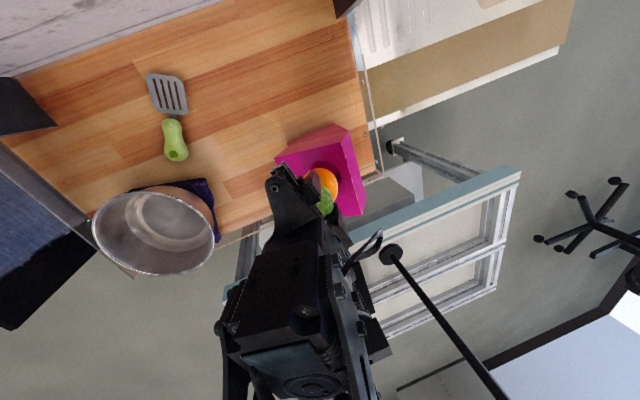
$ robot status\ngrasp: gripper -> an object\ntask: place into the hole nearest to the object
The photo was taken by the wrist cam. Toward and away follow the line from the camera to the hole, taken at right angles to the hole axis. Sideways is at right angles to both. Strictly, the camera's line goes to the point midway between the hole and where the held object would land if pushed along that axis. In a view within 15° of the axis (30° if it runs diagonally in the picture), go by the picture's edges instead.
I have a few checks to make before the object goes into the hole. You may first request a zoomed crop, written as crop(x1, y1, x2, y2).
crop(260, 140, 360, 240)
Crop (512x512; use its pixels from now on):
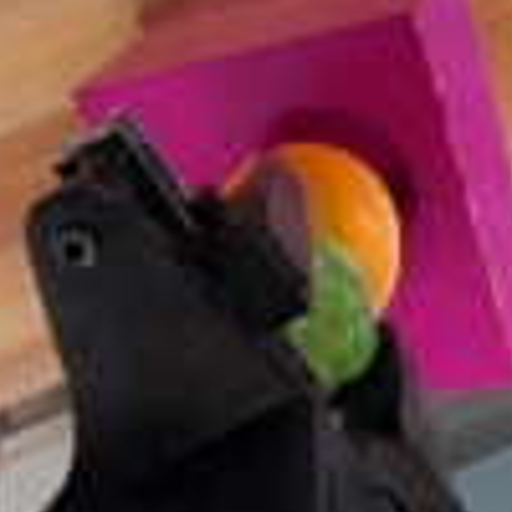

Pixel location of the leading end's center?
(306, 226)

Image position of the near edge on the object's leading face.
(347, 150)

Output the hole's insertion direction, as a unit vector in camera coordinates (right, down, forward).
[0.30, -0.56, 0.77]

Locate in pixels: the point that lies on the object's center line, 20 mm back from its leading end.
(301, 271)

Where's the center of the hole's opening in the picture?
(329, 191)

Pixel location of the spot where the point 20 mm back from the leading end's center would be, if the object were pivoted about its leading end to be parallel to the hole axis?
(275, 277)

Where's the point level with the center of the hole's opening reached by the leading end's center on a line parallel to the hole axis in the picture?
(327, 191)

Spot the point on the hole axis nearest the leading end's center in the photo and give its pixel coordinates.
(309, 225)

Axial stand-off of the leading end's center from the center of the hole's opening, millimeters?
15 mm

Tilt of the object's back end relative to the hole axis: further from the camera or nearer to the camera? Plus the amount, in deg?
11.6° nearer

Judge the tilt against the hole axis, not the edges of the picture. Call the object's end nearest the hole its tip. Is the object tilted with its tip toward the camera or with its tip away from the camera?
It's tilted 11.6° with its tip away from the camera.

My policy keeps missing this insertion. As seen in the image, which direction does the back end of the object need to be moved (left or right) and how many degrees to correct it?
Left, 10.6 degrees

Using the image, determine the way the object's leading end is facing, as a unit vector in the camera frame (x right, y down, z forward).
[0.05, -0.50, 0.86]
